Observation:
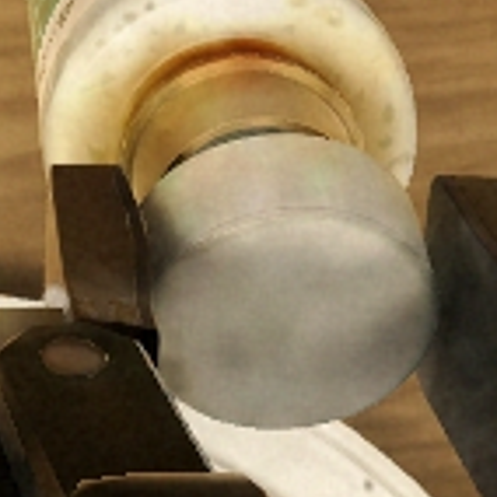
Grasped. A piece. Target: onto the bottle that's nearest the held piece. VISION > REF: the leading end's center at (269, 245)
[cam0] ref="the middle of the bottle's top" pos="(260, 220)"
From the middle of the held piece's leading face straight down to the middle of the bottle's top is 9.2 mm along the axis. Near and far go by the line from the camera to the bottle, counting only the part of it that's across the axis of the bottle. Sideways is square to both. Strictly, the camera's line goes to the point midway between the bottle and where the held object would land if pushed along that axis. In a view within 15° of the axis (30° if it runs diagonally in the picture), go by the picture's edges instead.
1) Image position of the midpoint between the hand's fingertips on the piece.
(264, 259)
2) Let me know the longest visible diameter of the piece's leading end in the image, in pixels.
295
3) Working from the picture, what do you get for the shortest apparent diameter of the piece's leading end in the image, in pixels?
221
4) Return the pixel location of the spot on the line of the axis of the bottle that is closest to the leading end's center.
(275, 261)
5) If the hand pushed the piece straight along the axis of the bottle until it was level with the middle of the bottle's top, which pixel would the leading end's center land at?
(253, 205)
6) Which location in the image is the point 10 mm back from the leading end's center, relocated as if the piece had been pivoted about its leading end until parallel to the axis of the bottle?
(287, 294)
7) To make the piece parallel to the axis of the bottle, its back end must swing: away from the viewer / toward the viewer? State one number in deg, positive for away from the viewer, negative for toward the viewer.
-15
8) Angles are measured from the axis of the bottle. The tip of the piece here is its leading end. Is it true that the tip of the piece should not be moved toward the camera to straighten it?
Yes
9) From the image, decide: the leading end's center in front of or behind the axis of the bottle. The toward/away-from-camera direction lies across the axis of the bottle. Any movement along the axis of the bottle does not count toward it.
In front
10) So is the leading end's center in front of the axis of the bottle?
Yes
